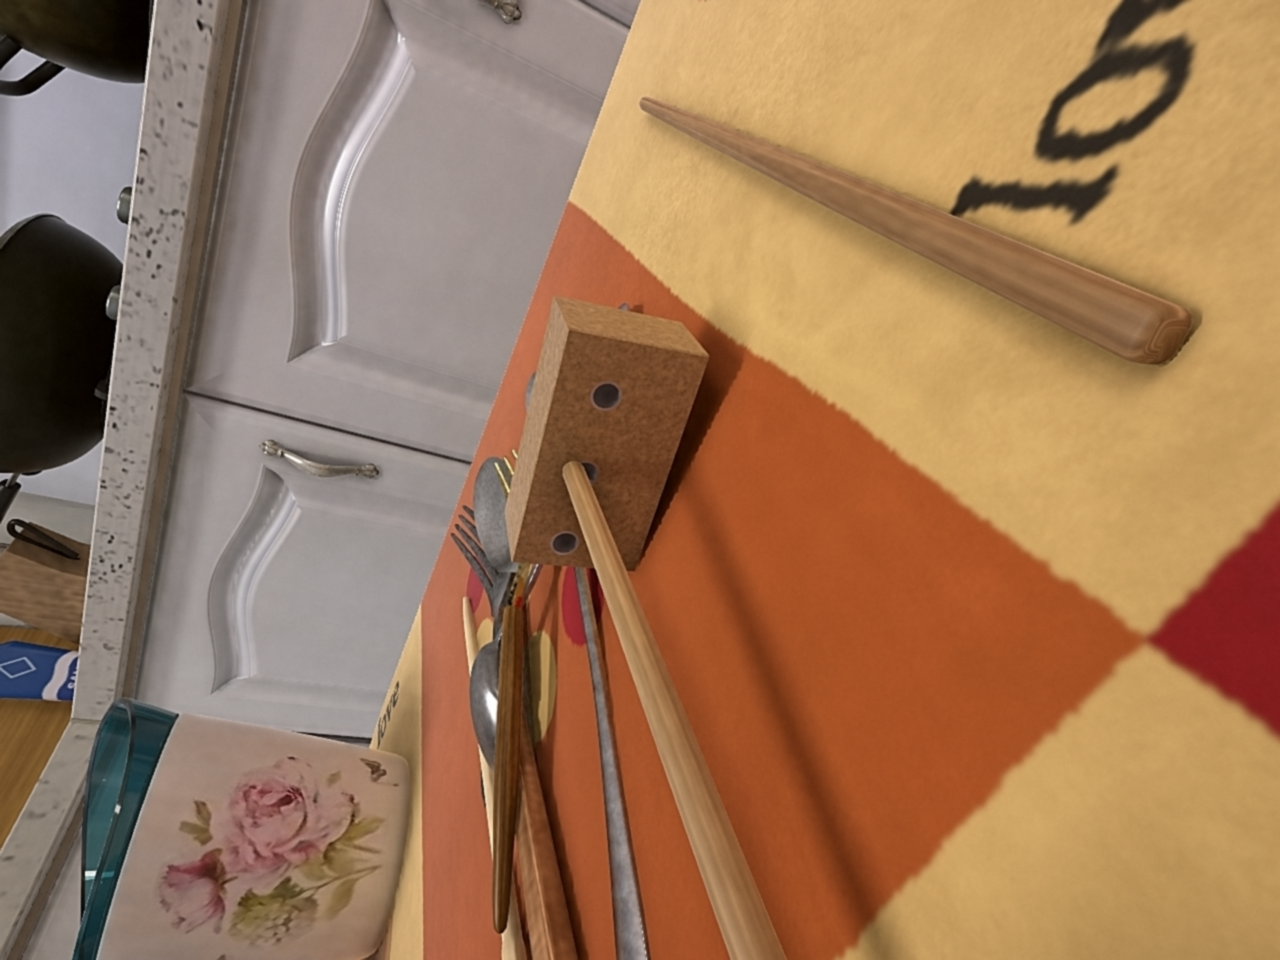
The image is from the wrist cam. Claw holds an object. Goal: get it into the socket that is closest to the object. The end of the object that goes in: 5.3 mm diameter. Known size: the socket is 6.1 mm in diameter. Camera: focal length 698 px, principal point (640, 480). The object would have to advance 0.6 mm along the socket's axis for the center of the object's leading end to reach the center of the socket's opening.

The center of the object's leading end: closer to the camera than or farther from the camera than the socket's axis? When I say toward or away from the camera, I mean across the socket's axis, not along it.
Closer
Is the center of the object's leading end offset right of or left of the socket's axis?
Left
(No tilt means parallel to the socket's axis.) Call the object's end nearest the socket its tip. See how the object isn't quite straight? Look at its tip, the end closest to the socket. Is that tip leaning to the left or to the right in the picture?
Left
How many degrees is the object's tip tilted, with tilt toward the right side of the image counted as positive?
-2°
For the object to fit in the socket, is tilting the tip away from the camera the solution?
Yes
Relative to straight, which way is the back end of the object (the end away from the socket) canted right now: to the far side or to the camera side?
Far side
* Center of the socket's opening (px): (584, 473)
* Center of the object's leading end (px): (572, 468)
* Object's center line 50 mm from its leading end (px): (633, 630)
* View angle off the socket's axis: 33°
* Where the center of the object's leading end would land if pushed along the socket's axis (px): (571, 466)
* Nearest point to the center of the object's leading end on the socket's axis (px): (584, 475)
